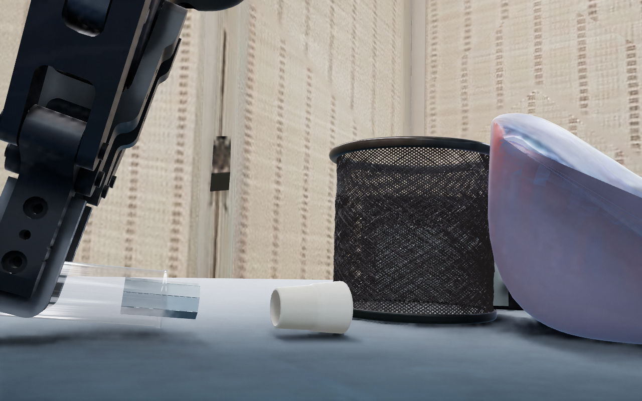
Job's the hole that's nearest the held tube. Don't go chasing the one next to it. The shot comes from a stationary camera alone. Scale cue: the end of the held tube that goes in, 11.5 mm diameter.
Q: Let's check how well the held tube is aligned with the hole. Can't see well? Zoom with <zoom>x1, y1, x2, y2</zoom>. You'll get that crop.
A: <zoom>60, 121, 340, 401</zoom>
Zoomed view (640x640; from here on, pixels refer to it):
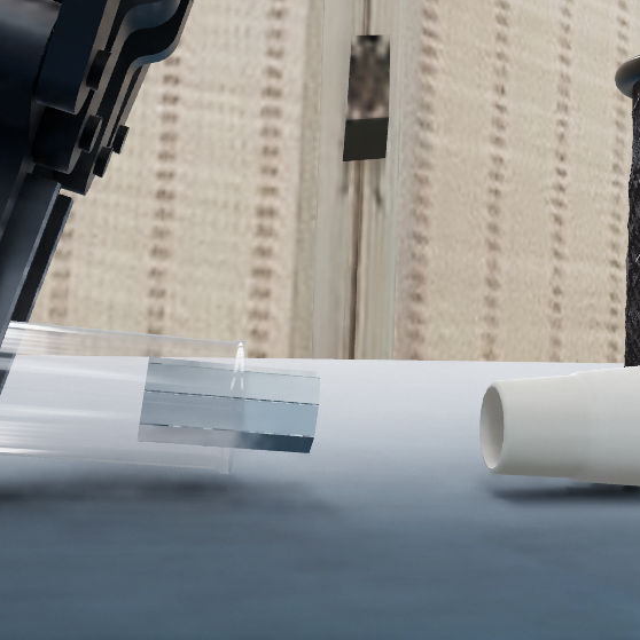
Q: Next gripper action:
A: Swing the held tube's tail end 5° down in the image and 3° towards the camera, pivoting on its leading end. Shift the held tube 2.5 mm down in the image and 0.9 mm away from the camera. Then push it straight in.
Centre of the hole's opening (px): (491, 427)
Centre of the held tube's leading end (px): (313, 412)
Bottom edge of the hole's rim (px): (491, 469)
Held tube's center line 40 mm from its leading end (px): (27, 389)
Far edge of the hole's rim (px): (479, 427)
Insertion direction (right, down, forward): [0.93, 0.06, 0.37]
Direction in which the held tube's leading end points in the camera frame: [0.94, 0.14, 0.30]
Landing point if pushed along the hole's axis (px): (493, 411)
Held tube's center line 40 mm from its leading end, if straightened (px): (23, 413)
